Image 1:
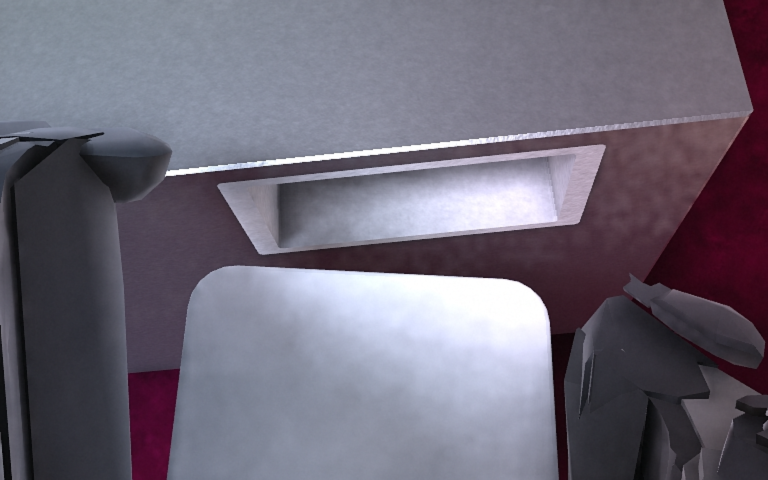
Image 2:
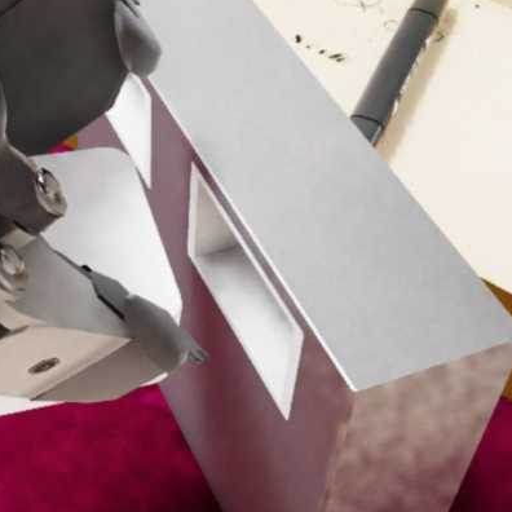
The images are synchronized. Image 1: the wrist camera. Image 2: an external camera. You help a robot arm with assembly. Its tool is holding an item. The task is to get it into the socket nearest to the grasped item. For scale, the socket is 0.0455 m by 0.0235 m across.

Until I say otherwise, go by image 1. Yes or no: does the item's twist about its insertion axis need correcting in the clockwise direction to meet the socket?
No

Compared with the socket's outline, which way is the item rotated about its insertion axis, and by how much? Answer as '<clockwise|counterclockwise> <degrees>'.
clockwise 9

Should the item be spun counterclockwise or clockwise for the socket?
Counterclockwise

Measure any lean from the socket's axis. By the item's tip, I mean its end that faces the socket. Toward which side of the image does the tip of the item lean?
Right

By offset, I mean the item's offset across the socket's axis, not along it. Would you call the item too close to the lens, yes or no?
Yes

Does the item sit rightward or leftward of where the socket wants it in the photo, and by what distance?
Leftward, 7.6 mm

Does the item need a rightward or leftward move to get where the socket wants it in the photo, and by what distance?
Rightward, 7.6 mm
